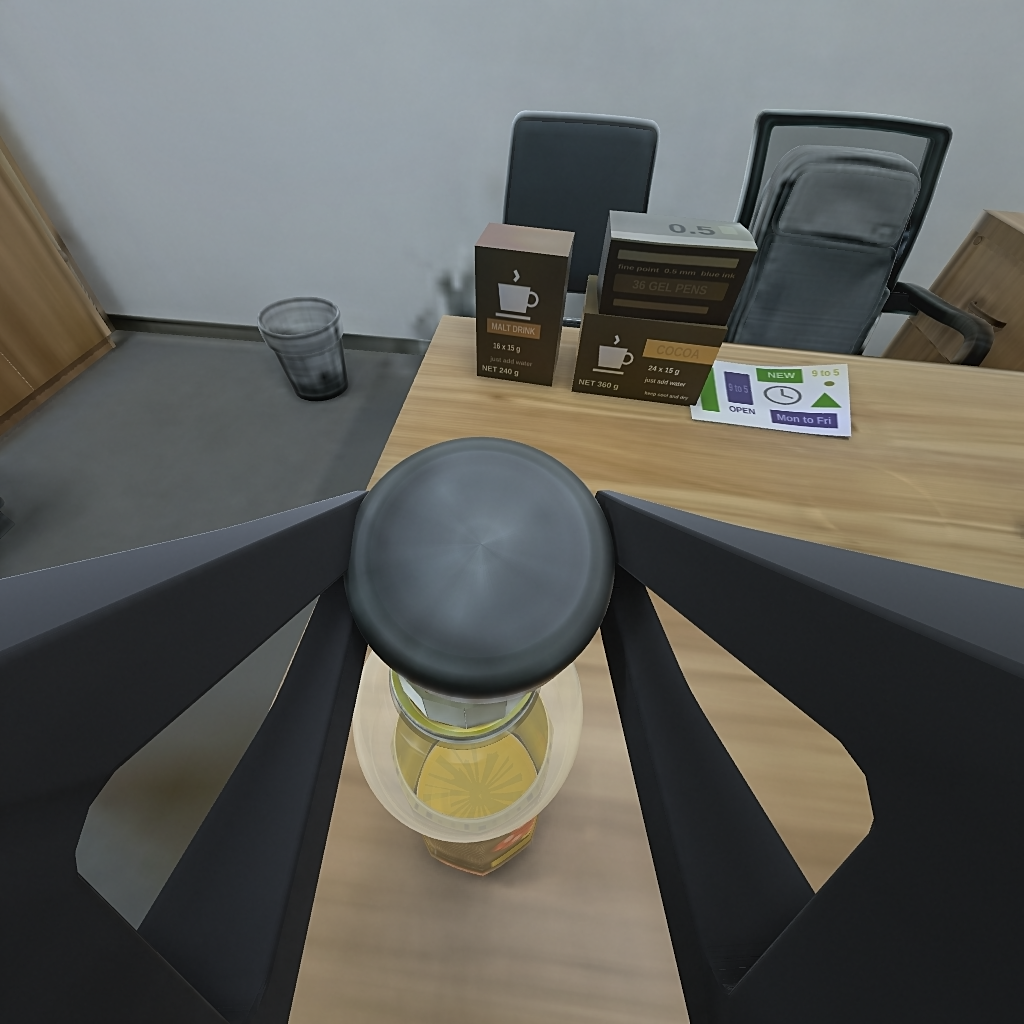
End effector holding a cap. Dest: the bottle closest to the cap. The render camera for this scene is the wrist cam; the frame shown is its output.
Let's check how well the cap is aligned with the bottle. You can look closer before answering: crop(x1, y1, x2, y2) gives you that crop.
crop(300, 410, 700, 810)
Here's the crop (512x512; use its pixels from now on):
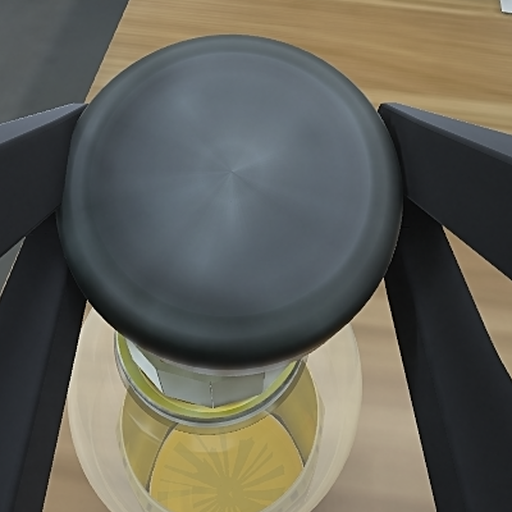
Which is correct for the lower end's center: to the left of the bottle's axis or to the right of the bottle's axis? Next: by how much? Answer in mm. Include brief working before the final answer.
Lower end at (233, 216), bottle at (214, 281)
Gap along the axis ≈ 28.8 mm
Pushed straight on, it lands at (234, 302)
Its miss has a component of 19.1 px right
Scale that way ≈ 5.53 px/mm
Offset = 19.1 / 5.53 = 3.5 mm
So: 3.5 mm right
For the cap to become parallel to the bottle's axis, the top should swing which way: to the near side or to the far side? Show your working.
If it were straight, the cap would be seen about 32° from end-on
It's seen about 16° from end-on
Its top leans 32 - 16 = 16° to the near side, so its lower end points to the far side
So: far side
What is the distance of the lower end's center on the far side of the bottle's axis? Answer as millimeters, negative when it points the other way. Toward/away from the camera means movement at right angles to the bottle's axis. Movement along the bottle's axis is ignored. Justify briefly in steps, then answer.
Lower end at (233, 216), bottle at (214, 281)
Gap along the axis ≈ 28.8 mm
Pushed straight on, it lands at (234, 302)
Its miss has a component of 22.3 px to the near side
Scale that way ≈ 5.18 px/mm
Offset = 22.3 / 5.18 = 4.3 mm
So: -4.3
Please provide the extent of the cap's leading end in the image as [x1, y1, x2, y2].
[84, 87, 379, 376]
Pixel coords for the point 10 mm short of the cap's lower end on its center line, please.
(232, 194)
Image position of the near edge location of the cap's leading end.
(242, 376)
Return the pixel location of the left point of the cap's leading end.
(83, 225)
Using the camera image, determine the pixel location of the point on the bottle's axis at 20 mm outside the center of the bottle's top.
(210, 224)
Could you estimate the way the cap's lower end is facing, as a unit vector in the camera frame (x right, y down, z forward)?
[-0.05, 0.42, 0.91]
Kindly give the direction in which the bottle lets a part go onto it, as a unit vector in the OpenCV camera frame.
[-0.04, 0.65, 0.76]
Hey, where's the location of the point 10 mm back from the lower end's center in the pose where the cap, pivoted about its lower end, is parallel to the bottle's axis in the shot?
(232, 175)
